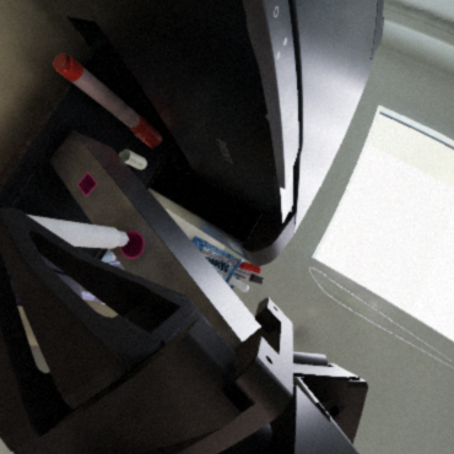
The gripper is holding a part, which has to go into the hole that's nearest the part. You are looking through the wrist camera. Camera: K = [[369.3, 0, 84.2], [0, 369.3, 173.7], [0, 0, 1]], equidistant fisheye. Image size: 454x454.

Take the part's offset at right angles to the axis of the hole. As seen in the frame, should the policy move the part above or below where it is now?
Below
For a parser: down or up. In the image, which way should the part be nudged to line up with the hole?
down
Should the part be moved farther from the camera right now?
No
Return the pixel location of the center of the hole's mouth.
(132, 244)
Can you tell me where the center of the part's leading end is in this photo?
(127, 239)
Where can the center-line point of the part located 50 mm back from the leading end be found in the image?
(74, 234)
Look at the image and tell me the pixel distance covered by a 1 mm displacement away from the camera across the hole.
1.5
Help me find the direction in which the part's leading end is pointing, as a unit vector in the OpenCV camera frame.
[0.61, 0.19, 0.77]
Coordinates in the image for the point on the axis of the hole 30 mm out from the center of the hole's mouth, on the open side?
(103, 242)
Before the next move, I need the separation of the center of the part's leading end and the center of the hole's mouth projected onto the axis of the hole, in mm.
0.9 mm
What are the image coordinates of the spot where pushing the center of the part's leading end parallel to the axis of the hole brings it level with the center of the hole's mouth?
(128, 239)
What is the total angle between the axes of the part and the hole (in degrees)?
0°
